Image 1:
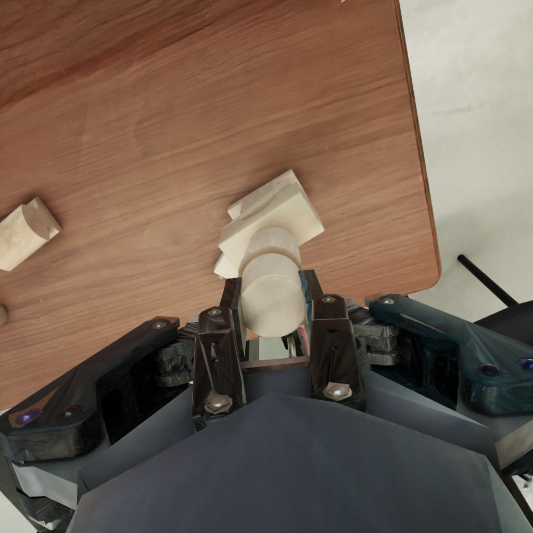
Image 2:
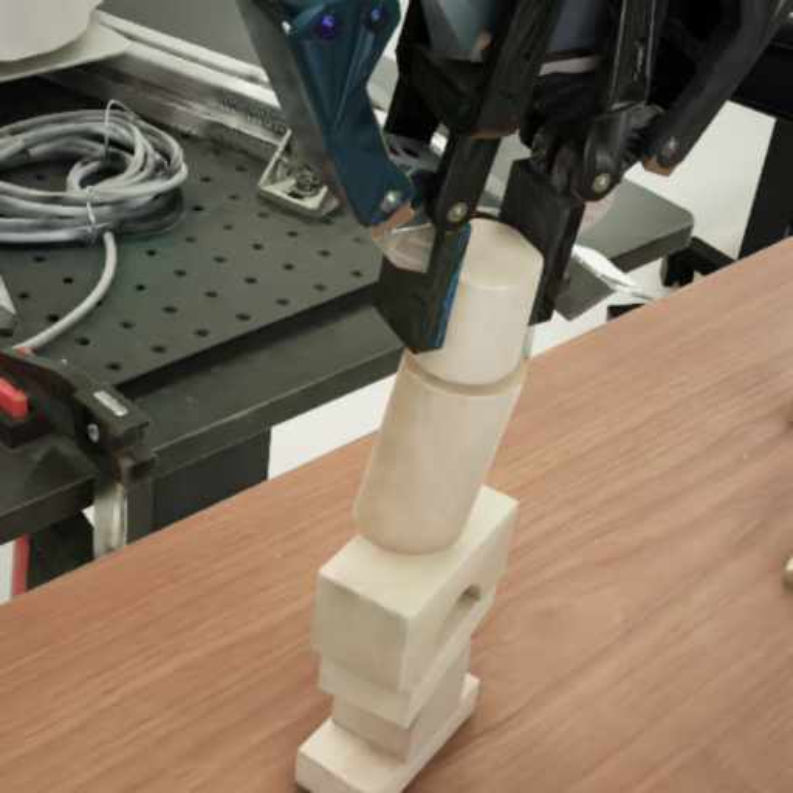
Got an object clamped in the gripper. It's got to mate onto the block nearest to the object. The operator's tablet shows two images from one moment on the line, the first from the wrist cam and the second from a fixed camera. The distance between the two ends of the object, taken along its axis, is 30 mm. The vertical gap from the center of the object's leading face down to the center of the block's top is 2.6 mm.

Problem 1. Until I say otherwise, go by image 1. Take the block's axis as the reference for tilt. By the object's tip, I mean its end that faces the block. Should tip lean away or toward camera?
toward

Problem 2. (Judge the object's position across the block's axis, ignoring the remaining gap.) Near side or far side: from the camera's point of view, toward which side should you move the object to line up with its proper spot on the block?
Near side
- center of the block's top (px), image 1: (270, 275)
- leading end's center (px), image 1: (271, 281)
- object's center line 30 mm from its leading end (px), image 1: (273, 308)
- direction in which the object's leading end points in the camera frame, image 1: [-0.02, -0.33, 0.94]
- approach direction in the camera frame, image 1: [-0.01, -0.43, 0.90]
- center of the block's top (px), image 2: (465, 360)
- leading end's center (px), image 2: (462, 348)
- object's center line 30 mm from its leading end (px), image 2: (485, 250)
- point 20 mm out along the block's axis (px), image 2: (476, 292)
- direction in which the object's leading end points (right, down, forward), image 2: [-0.15, 0.76, 0.64]
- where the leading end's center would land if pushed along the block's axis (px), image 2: (460, 357)
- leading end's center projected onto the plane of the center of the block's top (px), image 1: (271, 278)

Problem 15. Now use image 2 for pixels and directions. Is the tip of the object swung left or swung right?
It's swung left.

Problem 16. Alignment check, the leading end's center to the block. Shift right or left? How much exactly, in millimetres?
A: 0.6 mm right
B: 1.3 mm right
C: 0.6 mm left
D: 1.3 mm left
B

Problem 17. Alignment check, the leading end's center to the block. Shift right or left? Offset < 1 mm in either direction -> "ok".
right
